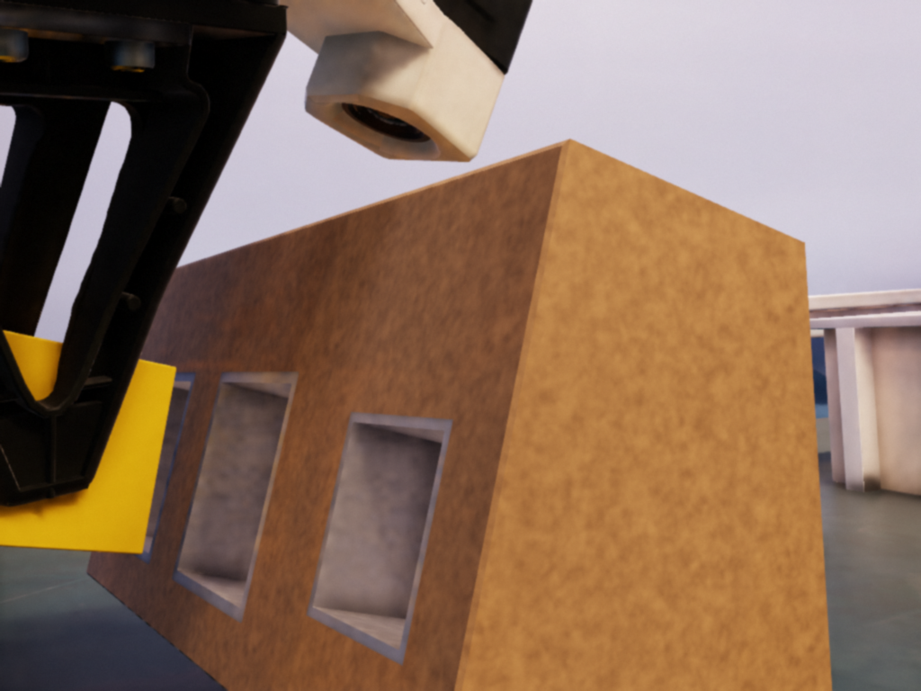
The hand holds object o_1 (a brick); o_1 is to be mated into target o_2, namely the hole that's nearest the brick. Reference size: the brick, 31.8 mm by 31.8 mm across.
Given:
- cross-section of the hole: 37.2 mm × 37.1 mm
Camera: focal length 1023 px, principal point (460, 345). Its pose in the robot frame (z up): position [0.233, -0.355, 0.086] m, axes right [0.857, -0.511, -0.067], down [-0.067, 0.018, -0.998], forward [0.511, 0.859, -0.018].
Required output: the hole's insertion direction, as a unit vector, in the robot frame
[0.95, 0.00, -0.31]
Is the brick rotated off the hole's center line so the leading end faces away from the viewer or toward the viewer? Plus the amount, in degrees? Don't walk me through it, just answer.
Away, 17 deg
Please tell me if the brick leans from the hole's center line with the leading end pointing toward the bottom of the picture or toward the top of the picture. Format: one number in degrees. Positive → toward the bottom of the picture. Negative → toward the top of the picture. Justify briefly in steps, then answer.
Leading end at (112, 452)
10 mm back along its center line: (59, 444)
If it were straight, that would be at (54, 441)
The difference has a component of 3.0 px toward the bottom of the picture
At about 5.87 px/mm, that's 3.0 / 5.87 = 0.5 mm
Its rear end leans asin(0.5 / 10) = 3° that way, so its leading end points toward the top of the picture
=> -3
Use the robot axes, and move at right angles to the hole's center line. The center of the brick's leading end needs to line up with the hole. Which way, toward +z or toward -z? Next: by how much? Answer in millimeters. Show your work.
Move toward the bottom of the picture ≈ 1.5 mm, along [-0.31, -0.03, -0.95]
Move away from the viewer ≈ -10.5 mm, along [-0.01, 1.00, -0.03]
z: 1.5 × -0.95 + -10.5 × -0.03 = -1.1 mm
=> -z, 1.1 mm
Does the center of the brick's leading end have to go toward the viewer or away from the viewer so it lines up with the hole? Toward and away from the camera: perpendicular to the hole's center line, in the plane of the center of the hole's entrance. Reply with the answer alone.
Toward
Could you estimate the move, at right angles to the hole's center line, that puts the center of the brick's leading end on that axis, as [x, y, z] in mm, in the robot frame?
[-0.4, -10.5, -1.1]
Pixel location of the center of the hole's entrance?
(230, 483)
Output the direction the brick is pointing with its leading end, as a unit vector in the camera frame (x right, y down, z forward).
[0.66, 0.20, 0.72]
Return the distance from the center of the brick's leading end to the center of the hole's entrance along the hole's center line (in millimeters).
19.1 mm
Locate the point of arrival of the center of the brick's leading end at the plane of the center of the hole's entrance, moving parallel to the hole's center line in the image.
(214, 472)
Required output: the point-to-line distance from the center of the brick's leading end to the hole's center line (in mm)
10.6 mm
